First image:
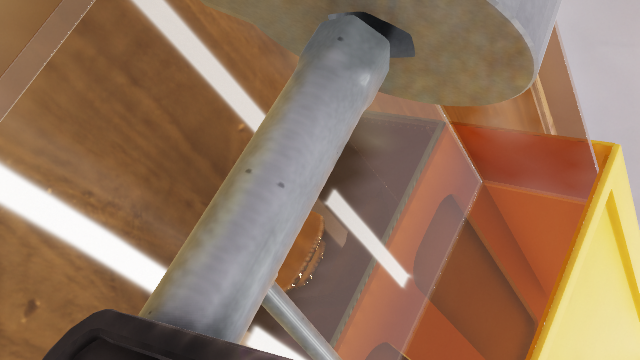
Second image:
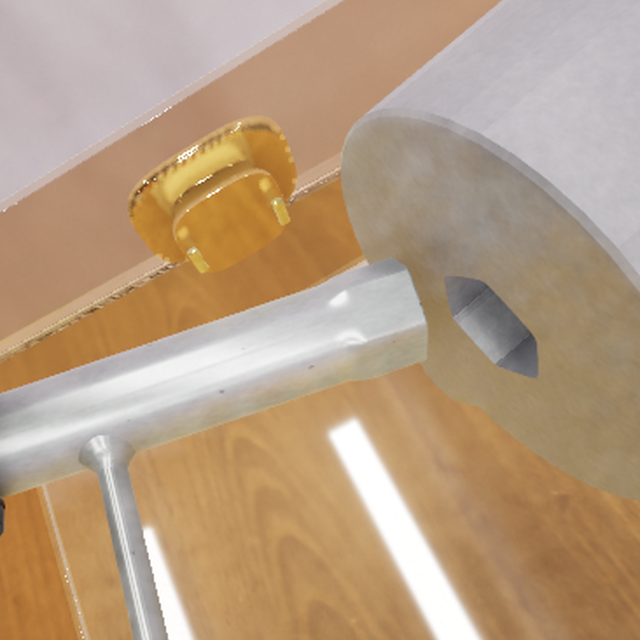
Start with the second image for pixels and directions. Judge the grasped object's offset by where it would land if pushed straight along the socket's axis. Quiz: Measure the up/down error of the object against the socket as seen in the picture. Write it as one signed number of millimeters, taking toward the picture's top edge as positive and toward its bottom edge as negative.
+10.2 mm

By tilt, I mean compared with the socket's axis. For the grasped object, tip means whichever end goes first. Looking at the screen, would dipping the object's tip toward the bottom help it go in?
No

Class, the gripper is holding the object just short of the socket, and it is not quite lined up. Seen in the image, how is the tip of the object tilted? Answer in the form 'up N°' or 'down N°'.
down 22°
